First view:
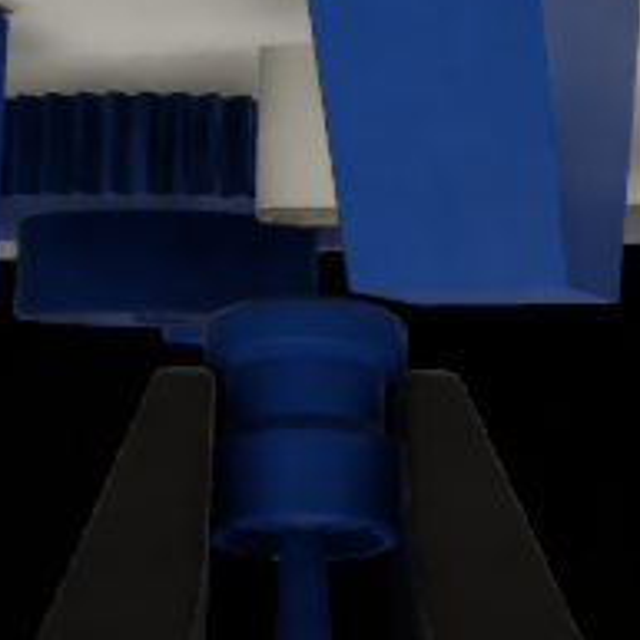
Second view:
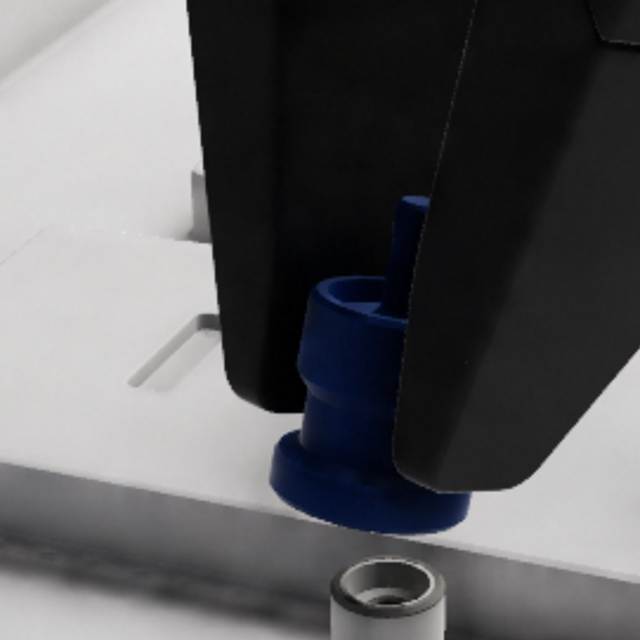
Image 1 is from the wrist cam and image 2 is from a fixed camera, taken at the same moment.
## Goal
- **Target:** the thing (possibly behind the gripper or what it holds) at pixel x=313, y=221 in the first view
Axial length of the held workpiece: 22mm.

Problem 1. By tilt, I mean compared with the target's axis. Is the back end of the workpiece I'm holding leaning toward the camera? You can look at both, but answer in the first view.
Yes.
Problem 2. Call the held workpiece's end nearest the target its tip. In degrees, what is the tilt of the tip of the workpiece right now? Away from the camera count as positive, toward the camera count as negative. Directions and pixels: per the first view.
+15.4°
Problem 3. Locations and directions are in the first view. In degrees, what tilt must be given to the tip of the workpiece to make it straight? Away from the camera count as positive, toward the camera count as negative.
-15.4°
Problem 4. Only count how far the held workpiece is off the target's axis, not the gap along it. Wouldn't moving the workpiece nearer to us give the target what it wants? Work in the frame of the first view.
Yes
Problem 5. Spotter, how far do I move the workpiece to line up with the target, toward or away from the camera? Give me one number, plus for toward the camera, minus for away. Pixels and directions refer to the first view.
+1.6 mm
